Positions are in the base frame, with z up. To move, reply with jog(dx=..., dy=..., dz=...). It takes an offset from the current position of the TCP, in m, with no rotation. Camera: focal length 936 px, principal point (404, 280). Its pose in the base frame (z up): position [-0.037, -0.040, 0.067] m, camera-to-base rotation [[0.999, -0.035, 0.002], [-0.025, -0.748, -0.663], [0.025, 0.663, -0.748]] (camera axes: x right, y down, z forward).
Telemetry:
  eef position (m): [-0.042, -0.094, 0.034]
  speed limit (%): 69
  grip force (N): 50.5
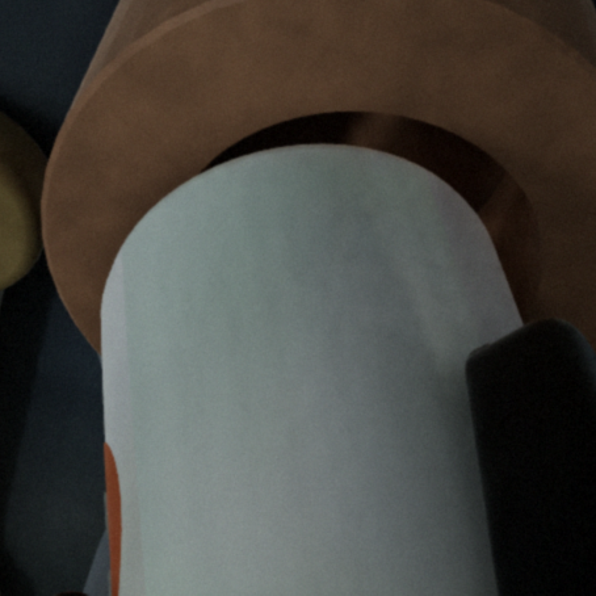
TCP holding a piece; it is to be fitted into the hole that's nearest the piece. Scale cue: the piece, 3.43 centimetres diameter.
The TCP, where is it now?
[-0.042, -0.094, 0.034]
